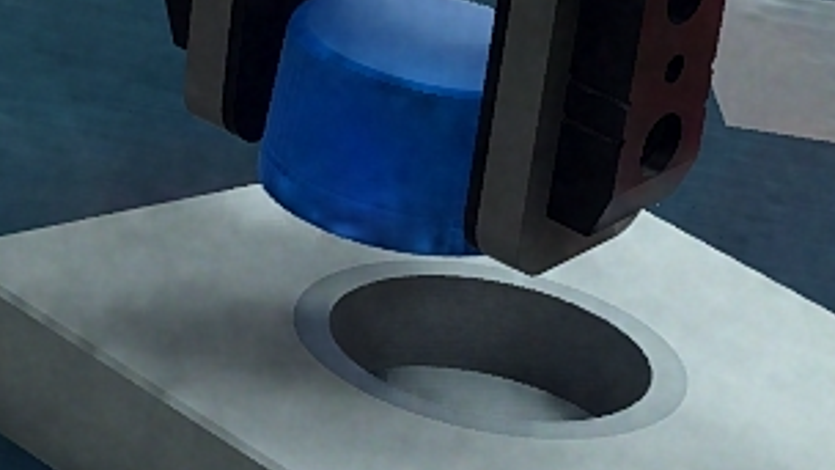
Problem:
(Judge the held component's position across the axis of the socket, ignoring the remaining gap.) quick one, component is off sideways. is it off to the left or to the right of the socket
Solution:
to the left
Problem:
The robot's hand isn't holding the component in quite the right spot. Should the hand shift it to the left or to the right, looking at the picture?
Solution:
It should shift it to the right.
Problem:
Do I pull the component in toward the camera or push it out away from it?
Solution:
Pull it in toward the camera, 3 mm.
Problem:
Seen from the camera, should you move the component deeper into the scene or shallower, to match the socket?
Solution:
Shallower
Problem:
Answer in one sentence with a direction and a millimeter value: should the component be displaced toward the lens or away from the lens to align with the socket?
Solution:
It should be displaced 3 mm toward the lens.
